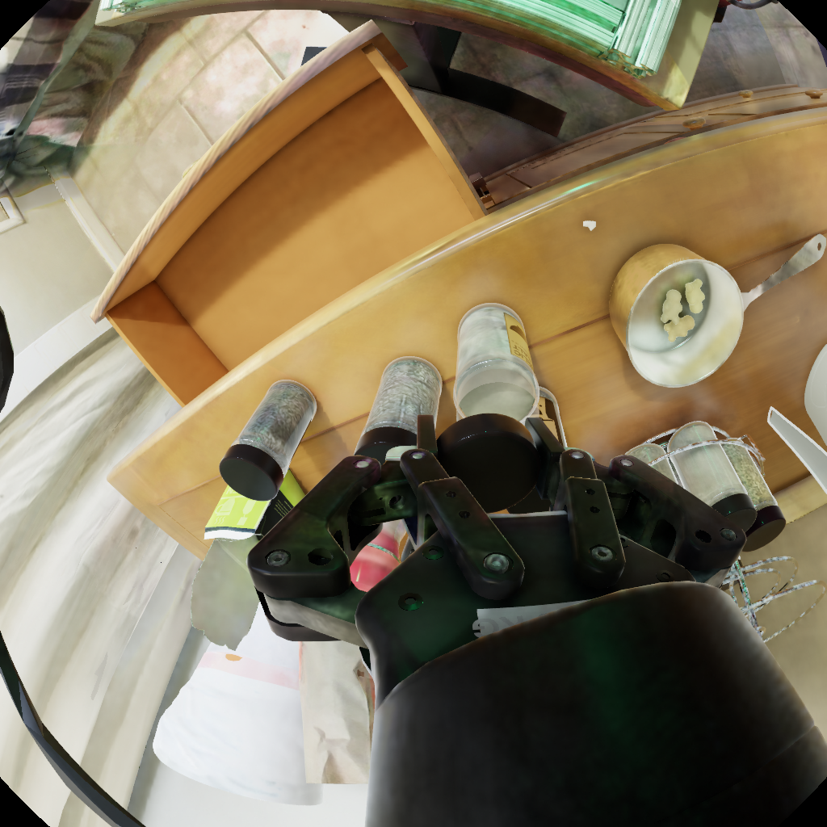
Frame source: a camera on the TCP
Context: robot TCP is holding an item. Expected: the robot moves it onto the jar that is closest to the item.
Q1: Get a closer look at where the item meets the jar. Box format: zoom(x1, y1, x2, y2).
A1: zoom(340, 350, 540, 550)
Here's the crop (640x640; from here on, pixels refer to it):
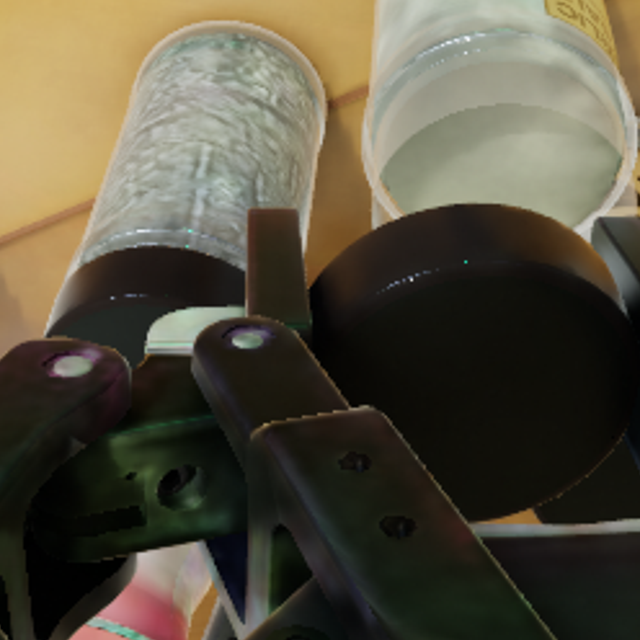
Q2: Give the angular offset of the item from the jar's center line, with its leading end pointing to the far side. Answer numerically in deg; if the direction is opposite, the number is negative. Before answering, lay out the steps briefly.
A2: Leading end at [458, 343]
10 mm back along its center line: [469, 393]
If it were straight, that would be at [458, 399]
The difference has a component of 5.1 px to the near side
At about 5.26 px/mm, that's 5.1 / 5.26 = 1.0 mm
Its back end leans asin(1.0 / 10) = 6° that way, so its leading end points to the far side
So: +6
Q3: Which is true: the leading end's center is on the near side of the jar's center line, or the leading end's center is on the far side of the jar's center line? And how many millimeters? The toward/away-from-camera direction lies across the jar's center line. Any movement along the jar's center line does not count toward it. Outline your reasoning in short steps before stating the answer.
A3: Leading end at [458, 343], jar at [500, 161]
Gap along the axis ≈ 38.5 mm
Pushed straight on, it lands at [456, 168]
Its miss has a component of 4.6 px to the far side
Scale that way ≈ 5.1 px/mm
Offset = 4.6 / 5.1 = 0.9 mm
So: 0.9 mm to the far side
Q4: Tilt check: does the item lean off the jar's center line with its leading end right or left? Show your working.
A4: Leading end at [458, 343]
10 mm back along its center line: [469, 393]
If it were straight, that would be at [458, 399]
The difference has a component of 11.6 px right
At about 7.85 px/mm, that's 11.6 / 7.85 = 1.5 mm
Its back end leans asin(1.5 / 10) = 9° that way, so its leading end points left
So: left
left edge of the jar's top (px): [382, 166]
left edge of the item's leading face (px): [291, 364]
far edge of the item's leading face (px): [464, 461]
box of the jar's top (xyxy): [383, 61, 617, 250]
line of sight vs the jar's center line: 37 degrees
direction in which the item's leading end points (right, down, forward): [0.00, -0.54, 0.84]
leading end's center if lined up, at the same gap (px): [511, 337]
